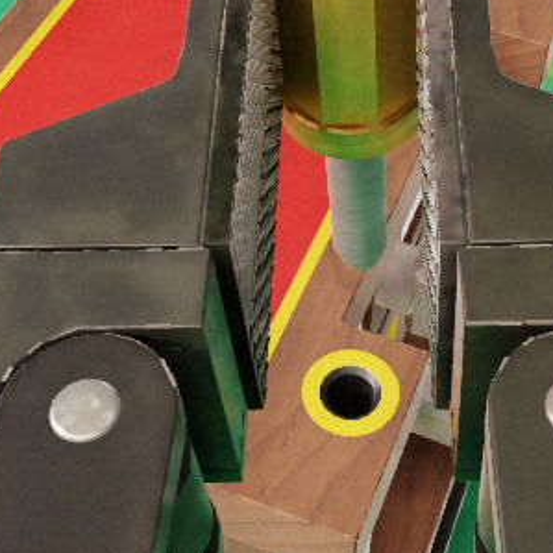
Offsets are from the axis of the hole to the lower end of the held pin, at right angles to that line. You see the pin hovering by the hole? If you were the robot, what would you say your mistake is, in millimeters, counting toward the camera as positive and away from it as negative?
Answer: +1.6 mm
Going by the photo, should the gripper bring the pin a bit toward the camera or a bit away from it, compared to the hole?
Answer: A bit away from the camera, 1.6 mm.
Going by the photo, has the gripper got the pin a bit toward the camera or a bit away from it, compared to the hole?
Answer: A bit toward the camera, 1.6 mm.
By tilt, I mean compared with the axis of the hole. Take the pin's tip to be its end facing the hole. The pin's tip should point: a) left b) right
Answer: a
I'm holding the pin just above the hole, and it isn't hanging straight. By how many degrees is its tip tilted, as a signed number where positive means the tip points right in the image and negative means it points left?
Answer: 5°
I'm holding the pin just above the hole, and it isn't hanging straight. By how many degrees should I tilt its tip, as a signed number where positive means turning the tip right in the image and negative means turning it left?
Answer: -5°
